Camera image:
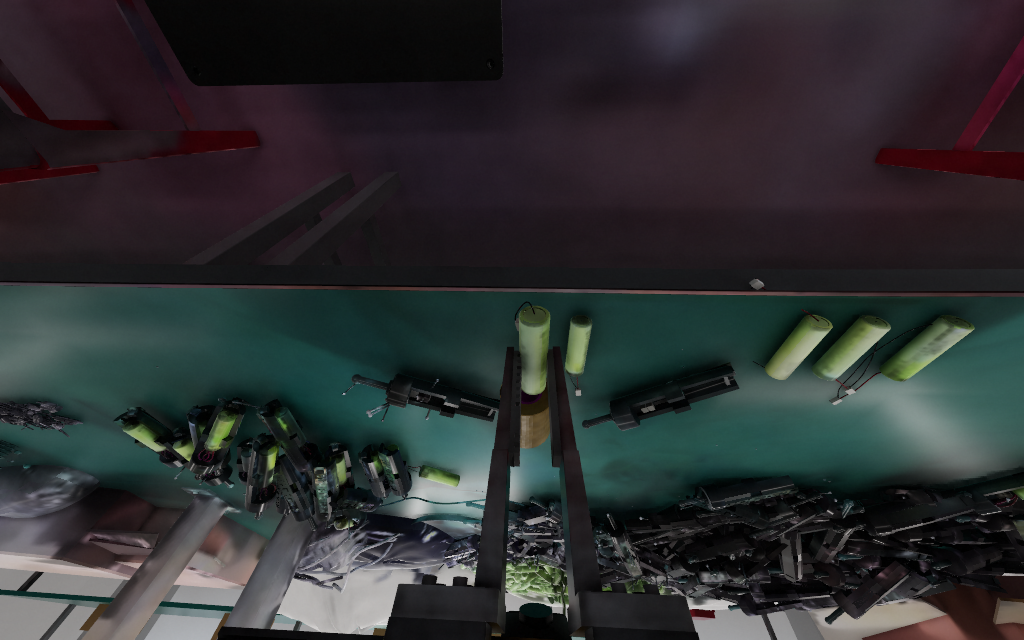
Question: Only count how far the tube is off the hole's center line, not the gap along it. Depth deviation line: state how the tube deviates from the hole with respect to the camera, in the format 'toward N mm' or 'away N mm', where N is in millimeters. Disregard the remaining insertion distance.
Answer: toward 3.6 mm
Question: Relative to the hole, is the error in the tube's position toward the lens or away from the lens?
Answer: Toward the lens
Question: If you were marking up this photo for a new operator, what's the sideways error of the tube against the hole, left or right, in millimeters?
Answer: Right, 3.3 mm
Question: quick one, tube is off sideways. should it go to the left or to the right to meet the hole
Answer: to the left
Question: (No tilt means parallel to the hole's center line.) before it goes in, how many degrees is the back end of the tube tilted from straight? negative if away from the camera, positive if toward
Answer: -2°
